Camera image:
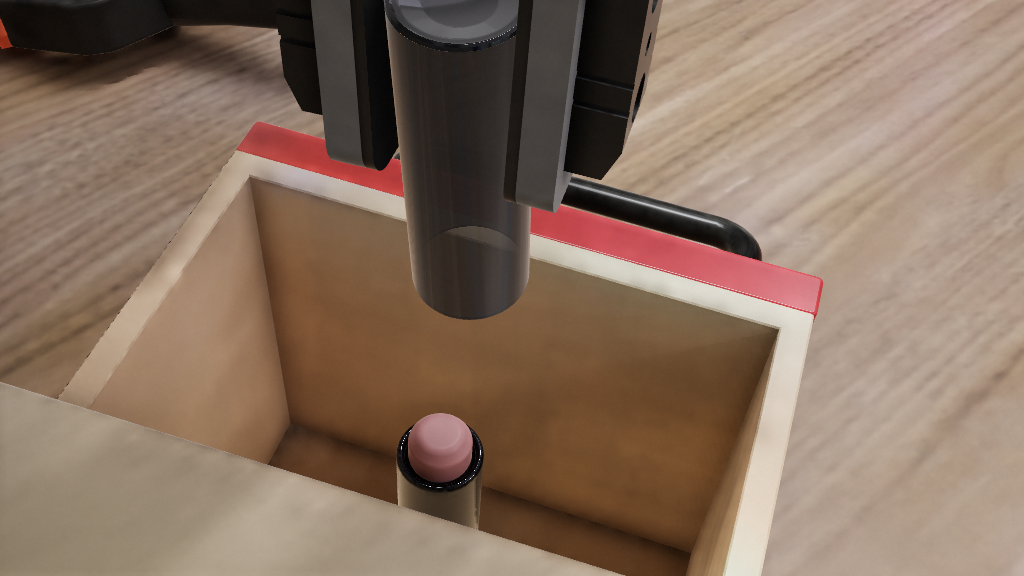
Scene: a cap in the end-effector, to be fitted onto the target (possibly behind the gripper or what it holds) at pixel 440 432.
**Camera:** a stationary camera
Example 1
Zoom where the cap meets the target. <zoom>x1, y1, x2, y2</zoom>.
<zoom>290, 110, 710, 530</zoom>
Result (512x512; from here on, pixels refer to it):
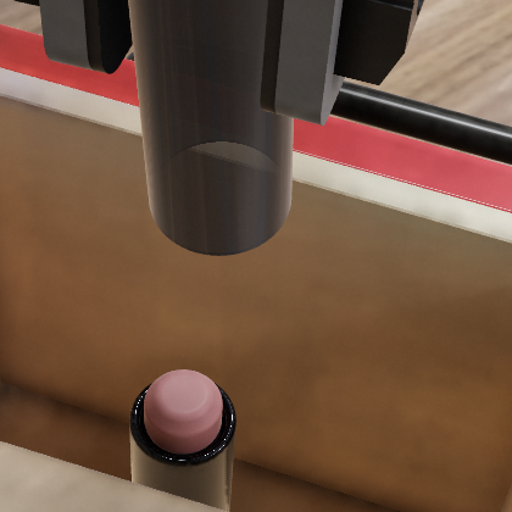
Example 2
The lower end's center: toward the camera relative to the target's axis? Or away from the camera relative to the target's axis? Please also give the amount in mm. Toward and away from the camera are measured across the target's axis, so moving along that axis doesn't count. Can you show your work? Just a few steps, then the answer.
Lower end at (220, 196), target at (183, 393)
Gap along the axis ≈ 34.8 mm
Pushed straight on, it lands at (212, 344)
Its miss has a component of 49.4 px away from the camera
Scale that way ≈ 5.74 px/mm
Offset = 49.4 / 5.74 = 8.6 mm
So: Away, 8.6 mm
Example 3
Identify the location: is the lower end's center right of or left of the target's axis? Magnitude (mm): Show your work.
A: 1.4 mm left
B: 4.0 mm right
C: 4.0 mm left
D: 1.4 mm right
Lower end at (220, 196), target at (183, 393)
Gap along the axis ≈ 34.8 mm
Pushed straight on, it lands at (212, 344)
Its miss has a component of 27.1 px right
Scale that way ≈ 6.77 px/mm
Offset = 27.1 / 6.77 = 4.0 mm
So: B
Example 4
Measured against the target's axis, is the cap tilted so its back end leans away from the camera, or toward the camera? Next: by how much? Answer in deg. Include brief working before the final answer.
If it were straight, the cap would be seen about 40° from end-on
It's seen about 36° from end-on
Its back end leans 40 - 36 = 4° toward the camera, so its lower end points away from the camera
So: Toward, 4 deg
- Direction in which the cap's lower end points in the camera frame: [-0.01, 0.57, 0.82]
